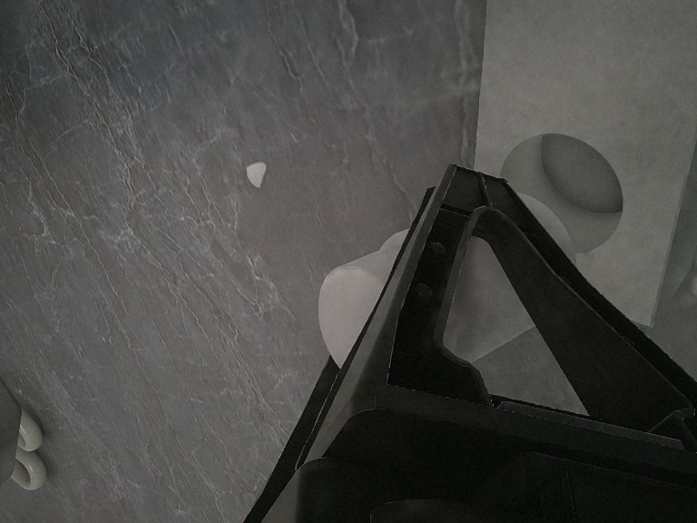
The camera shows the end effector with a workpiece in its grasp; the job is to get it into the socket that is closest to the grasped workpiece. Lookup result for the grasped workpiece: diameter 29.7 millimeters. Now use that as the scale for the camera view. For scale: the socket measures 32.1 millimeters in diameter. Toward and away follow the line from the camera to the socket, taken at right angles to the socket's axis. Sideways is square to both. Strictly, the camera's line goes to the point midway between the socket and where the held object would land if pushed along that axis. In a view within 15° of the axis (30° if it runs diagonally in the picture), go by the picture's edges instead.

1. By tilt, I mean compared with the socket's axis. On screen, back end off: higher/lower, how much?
Higher, 12°

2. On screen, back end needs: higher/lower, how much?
Lower, 12°
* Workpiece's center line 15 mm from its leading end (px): (481, 274)
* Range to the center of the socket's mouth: 20.9 cm
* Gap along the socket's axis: 26 mm
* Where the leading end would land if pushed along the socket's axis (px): (569, 207)
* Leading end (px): (523, 254)
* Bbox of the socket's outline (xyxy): [499, 133, 622, 254]
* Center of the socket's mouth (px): (558, 195)
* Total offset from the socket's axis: 4 mm
